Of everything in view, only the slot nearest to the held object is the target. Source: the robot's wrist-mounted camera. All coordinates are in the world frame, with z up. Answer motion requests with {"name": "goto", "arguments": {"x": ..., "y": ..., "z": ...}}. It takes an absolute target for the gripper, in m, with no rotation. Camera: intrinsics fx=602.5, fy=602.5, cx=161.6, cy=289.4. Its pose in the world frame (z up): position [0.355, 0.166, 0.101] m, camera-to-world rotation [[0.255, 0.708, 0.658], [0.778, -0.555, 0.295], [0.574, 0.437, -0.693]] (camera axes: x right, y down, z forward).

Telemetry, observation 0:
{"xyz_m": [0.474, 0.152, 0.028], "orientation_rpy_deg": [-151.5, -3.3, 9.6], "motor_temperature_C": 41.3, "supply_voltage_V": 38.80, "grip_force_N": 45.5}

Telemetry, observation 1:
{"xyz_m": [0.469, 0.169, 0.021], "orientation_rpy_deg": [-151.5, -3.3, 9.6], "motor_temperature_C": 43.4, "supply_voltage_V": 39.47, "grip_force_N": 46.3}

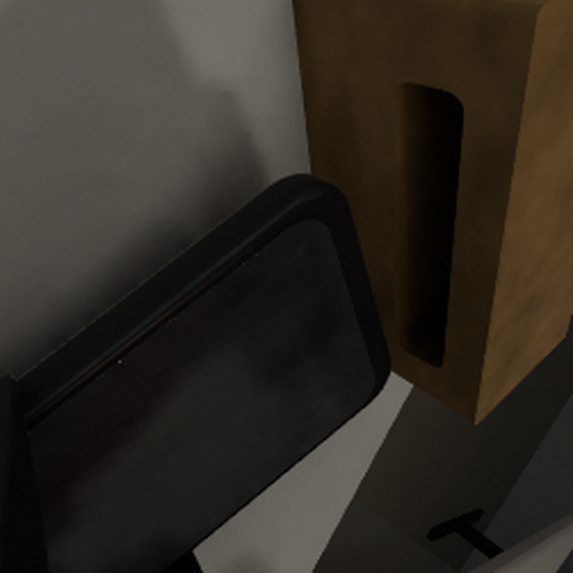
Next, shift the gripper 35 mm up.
{"name": "goto", "arguments": {"x": 0.469, "y": 0.169, "z": 0.056}}
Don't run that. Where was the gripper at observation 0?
[0.474, 0.152, 0.028]
